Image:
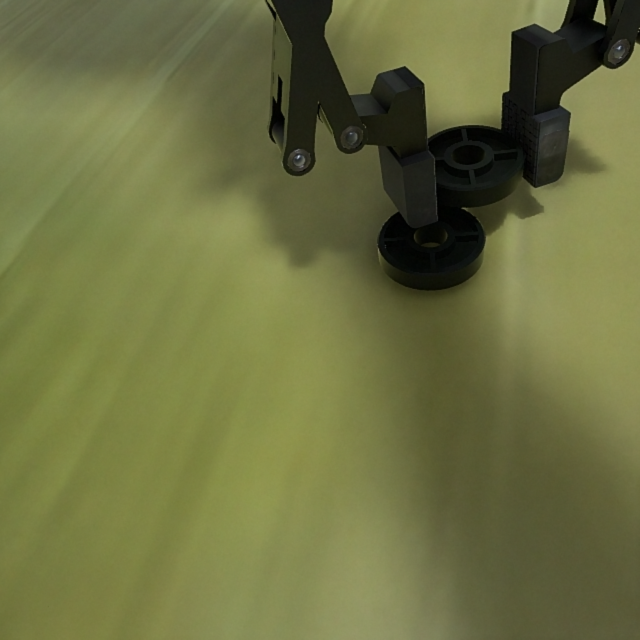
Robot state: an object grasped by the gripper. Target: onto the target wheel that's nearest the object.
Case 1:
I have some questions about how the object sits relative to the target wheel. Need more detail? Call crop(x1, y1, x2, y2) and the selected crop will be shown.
crop(320, 70, 640, 390)
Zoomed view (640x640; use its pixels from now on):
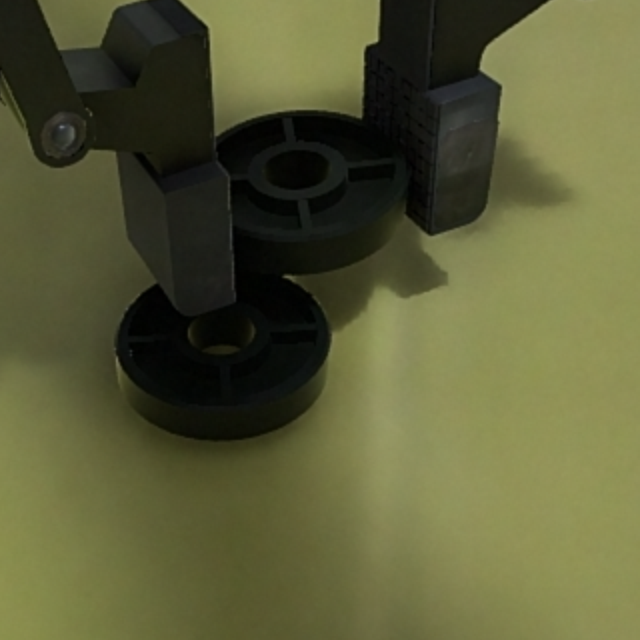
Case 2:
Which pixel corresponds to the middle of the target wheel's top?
[221, 331]
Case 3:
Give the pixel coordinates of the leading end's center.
[295, 209]
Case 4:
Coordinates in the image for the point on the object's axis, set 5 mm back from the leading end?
[296, 177]
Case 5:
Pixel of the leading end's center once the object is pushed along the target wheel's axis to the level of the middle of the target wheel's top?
[293, 246]
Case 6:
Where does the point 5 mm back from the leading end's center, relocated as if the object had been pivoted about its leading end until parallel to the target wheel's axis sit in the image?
[297, 176]
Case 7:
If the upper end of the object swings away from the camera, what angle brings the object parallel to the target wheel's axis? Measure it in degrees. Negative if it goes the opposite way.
+1
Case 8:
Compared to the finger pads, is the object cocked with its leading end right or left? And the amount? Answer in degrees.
0°
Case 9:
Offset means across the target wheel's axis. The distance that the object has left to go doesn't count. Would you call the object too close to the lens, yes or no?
No
